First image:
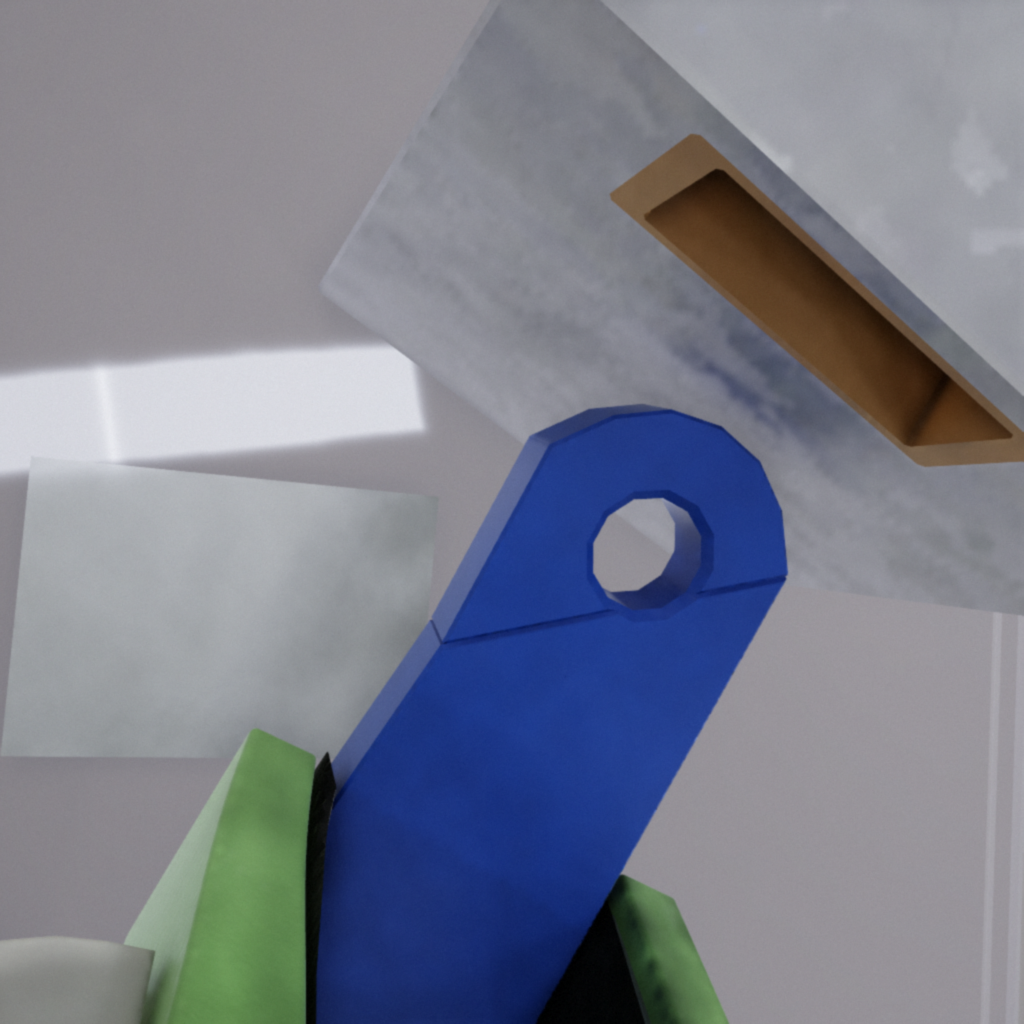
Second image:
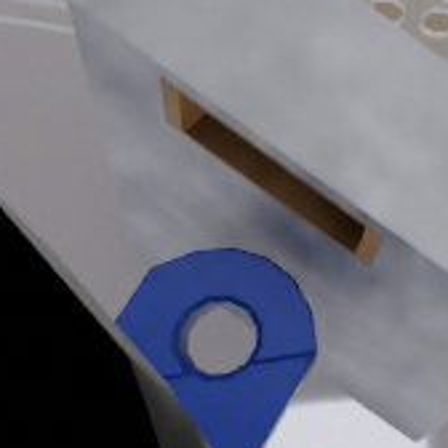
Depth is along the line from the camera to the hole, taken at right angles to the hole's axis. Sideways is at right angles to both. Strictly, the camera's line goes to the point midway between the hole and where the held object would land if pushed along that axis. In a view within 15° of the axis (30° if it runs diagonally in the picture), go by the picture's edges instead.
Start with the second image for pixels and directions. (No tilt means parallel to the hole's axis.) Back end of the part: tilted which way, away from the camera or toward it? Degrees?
Away from the camera, 11°
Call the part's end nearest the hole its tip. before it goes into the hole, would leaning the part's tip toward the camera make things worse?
yes
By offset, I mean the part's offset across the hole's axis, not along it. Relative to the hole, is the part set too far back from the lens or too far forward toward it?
Too far back from the lens, 16 mm.
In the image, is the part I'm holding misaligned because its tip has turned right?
No
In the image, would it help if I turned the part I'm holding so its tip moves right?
Yes
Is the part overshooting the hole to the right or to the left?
right
